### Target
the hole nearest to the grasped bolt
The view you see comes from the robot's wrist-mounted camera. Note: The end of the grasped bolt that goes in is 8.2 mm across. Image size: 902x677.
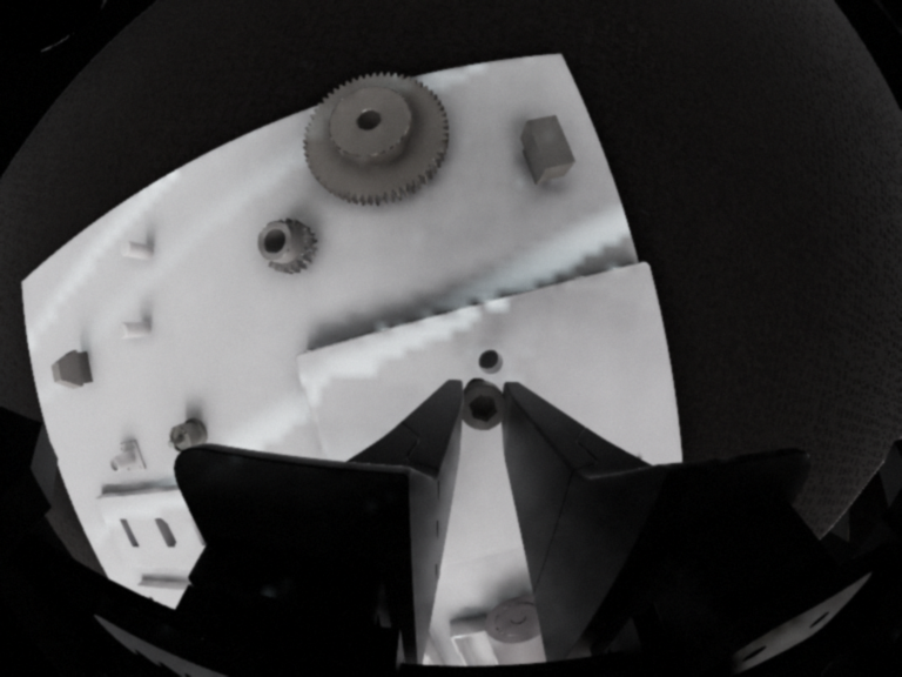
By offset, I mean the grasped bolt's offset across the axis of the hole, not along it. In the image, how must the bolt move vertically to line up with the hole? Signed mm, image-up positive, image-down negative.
+8 mm
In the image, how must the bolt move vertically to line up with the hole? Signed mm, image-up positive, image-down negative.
+8 mm
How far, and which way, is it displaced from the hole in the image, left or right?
6 mm left
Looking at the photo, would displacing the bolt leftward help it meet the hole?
No
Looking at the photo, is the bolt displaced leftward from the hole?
Yes
